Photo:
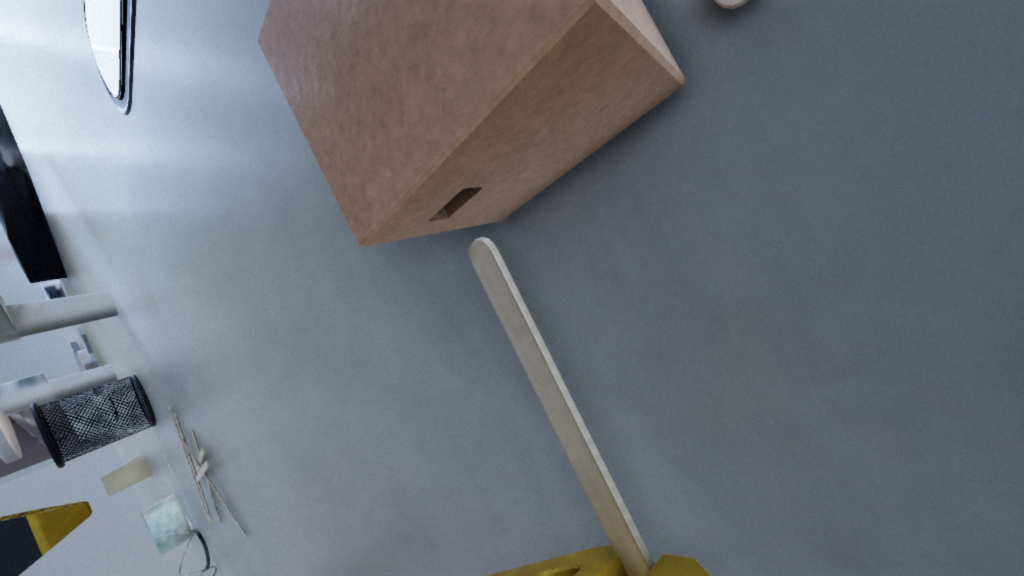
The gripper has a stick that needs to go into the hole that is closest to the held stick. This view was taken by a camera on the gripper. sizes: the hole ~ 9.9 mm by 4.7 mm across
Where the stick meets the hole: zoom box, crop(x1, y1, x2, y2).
crop(300, 110, 630, 440)
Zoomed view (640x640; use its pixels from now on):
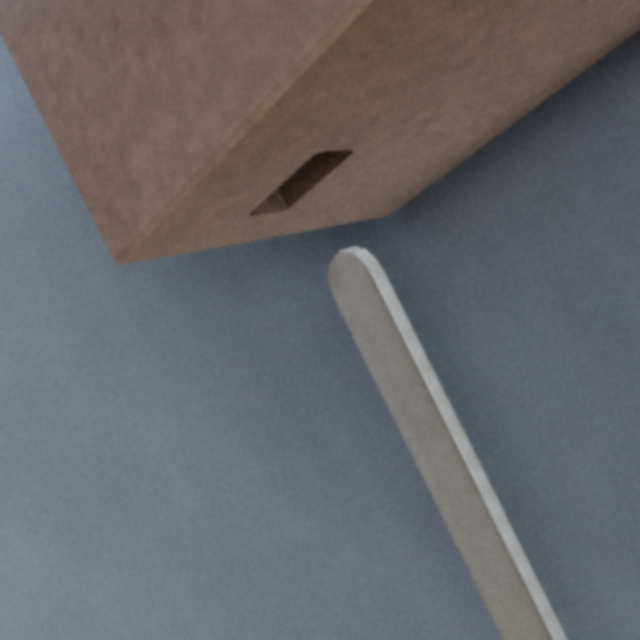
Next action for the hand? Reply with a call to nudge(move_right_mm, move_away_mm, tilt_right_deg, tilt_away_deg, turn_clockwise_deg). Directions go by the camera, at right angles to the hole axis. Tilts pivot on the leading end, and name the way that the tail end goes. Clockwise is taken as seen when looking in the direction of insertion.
nudge(-0.4, 3.6, 1, -1, 17)
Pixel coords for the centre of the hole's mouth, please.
[300, 184]
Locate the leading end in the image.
[341, 251]
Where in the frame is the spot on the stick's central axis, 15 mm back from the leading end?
[428, 428]
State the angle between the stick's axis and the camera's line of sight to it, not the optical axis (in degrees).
79
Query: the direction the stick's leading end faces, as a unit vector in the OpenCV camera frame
[-0.45, -0.89, 0.02]
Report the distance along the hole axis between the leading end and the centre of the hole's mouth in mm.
7.3 mm
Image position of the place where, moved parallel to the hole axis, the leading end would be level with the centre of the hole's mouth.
[298, 168]
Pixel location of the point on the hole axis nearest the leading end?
[340, 262]
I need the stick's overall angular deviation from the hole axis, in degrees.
1
